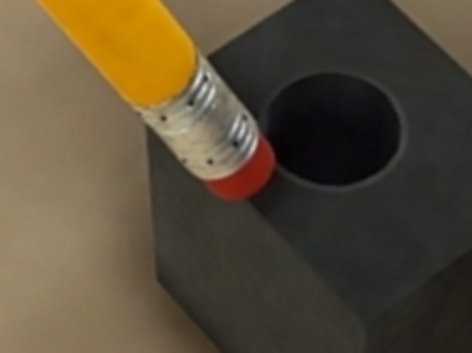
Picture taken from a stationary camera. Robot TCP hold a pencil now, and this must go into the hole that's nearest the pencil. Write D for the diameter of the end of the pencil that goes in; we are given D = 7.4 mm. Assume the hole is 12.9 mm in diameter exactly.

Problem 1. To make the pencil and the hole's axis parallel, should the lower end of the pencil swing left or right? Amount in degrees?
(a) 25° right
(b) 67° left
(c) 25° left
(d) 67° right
c

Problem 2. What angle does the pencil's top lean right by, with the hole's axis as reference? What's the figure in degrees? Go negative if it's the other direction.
-25

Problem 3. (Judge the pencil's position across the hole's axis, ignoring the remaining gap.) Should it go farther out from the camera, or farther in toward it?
Farther out from the camera, 7 mm.

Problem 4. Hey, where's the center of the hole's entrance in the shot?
(332, 128)

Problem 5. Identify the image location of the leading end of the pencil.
(243, 170)

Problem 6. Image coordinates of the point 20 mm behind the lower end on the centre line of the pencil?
(139, 48)

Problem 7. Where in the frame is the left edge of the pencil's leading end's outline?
(210, 177)

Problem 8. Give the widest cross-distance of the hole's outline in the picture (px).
137 px

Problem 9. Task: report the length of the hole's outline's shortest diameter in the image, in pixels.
113 px

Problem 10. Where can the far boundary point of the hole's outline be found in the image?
(334, 72)

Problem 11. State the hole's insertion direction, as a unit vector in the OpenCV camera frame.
[0.01, 0.52, 0.86]

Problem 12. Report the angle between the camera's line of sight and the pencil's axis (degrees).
41°

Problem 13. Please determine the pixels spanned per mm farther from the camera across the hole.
8.8

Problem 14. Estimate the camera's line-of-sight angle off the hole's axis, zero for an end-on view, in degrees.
34°

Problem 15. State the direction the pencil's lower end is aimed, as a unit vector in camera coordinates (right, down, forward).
[0.44, 0.48, 0.76]

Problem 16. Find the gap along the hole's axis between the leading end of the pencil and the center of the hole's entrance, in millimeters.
3 mm

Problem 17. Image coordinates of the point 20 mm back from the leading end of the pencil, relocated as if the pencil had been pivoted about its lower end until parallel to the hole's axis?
(244, 36)

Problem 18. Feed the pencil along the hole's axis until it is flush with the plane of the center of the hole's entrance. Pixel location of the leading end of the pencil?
(243, 189)
